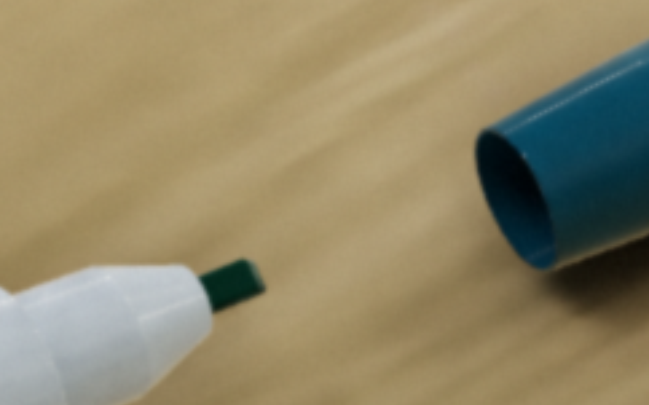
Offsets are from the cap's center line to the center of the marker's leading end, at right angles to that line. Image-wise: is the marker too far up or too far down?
Too far up
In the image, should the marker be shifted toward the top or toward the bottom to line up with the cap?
Toward the bottom
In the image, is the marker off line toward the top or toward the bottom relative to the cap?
Toward the top
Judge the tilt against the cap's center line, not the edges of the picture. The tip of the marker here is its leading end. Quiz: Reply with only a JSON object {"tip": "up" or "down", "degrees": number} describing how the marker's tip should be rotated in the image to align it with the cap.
{"tip": "up", "degrees": 2}
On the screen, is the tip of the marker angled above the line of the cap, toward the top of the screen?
No
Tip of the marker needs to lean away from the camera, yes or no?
No
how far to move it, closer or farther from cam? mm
farther, 2.9 mm
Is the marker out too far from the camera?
No
